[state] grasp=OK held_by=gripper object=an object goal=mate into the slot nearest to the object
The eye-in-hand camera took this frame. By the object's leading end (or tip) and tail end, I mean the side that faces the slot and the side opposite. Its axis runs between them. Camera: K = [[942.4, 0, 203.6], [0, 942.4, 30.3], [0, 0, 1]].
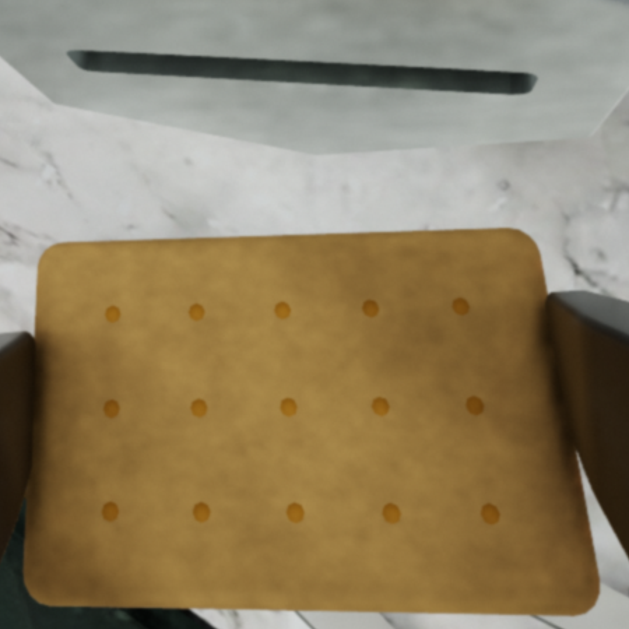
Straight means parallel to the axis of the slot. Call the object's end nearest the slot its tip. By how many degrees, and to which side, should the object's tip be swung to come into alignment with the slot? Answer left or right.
6.8 degrees, right

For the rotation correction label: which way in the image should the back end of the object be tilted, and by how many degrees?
Left, 6.8°

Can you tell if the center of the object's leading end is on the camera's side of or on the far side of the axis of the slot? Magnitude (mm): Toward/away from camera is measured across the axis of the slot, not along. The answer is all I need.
camera's side, 2.5 mm

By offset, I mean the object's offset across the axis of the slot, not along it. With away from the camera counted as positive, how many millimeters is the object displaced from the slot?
-2.5 mm

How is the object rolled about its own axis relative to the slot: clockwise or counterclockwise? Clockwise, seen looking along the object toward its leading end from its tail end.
clockwise

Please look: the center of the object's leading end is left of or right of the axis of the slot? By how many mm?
right, 0.3 mm

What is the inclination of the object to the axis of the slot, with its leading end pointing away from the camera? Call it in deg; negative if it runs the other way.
4.6

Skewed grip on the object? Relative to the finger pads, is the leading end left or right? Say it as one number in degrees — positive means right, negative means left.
2.9
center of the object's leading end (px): x=280, y=239
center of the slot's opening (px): x=291, y=71
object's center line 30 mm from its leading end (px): x=290, y=525
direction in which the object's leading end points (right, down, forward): [0.00, -0.91, 0.42]
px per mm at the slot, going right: 7.8
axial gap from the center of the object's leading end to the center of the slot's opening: 21.5 mm
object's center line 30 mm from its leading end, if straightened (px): x=256, y=521
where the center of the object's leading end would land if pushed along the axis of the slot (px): x=294, y=66
